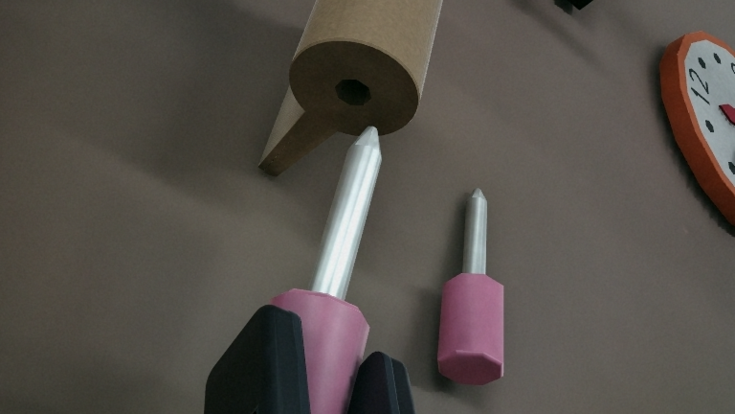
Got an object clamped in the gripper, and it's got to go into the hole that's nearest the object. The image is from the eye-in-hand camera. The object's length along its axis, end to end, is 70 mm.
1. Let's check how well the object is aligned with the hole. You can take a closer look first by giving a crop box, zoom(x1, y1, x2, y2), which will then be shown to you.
zoom(260, 0, 520, 260)
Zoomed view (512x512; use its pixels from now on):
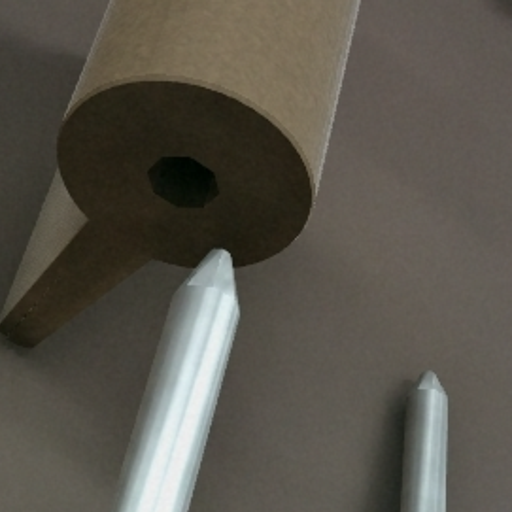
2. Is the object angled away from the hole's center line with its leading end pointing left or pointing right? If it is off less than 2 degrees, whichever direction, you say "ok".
ok
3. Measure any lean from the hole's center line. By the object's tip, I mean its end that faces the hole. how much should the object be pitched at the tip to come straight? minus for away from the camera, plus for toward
-6°
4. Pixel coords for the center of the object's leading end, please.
[221, 253]
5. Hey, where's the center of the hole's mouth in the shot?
[183, 182]
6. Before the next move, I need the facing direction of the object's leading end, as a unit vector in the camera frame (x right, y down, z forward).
[0.23, -0.86, 0.46]
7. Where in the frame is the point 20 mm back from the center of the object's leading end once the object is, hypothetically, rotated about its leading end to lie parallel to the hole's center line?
[181, 398]
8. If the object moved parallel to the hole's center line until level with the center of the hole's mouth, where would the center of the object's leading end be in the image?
[235, 199]
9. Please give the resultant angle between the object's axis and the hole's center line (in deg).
6
